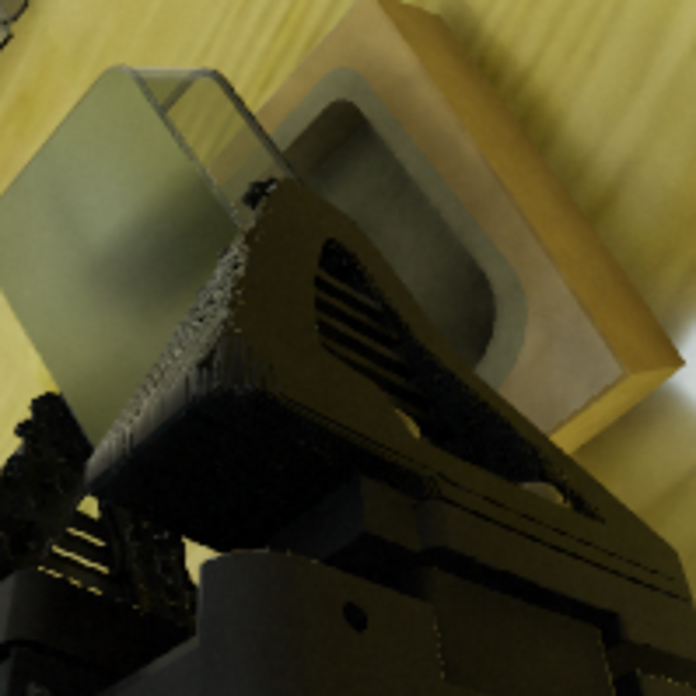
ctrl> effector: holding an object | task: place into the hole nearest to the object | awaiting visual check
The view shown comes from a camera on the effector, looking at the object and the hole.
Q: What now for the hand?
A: Swing the object's back end 10° toward the top of the picture and 9° further from the camera, pivoting on its leading end. Move the object 1.7 mm toward the bottom of the picture and 3.7 mm nearer to the camera. Then slide it straight in.
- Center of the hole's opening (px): (334, 290)
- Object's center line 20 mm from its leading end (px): (143, 293)
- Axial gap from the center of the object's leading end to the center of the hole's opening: 27.5 mm
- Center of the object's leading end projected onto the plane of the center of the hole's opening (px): (319, 280)
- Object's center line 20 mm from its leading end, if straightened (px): (129, 270)
